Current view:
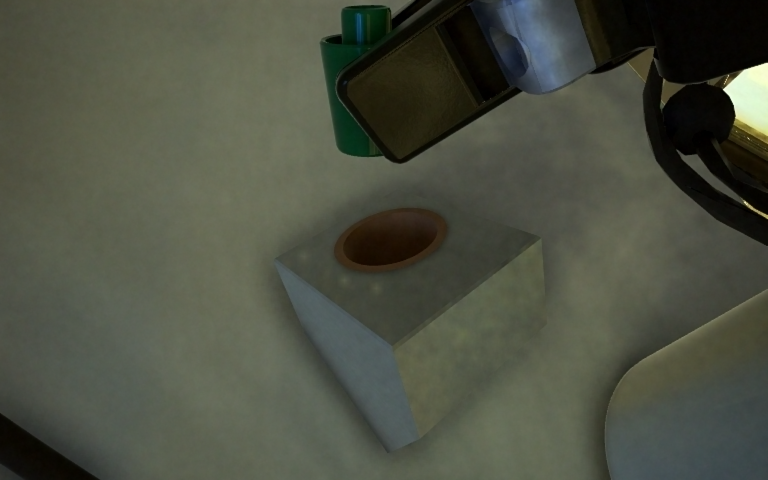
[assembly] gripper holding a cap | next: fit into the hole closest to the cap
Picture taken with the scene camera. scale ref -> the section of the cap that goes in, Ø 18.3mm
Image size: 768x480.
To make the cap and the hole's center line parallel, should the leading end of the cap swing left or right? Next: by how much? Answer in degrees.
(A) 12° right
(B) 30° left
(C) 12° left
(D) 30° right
A
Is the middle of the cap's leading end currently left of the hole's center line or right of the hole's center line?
Right
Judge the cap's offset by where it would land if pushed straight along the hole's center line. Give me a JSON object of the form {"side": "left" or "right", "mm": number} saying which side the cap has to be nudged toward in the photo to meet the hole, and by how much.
{"side": "left", "mm": 1.3}
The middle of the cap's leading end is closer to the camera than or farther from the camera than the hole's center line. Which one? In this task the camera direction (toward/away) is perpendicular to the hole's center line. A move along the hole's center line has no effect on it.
Farther
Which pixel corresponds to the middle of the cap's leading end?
(371, 145)
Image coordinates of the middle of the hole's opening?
(389, 236)
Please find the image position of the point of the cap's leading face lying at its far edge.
(368, 133)
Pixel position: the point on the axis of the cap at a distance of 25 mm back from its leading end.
(366, 22)
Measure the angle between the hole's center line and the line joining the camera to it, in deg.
60°
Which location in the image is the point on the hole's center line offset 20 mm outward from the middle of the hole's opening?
(369, 160)
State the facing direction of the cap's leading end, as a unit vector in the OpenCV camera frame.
[0.02, 0.86, 0.51]
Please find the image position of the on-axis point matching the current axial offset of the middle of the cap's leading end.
(367, 152)
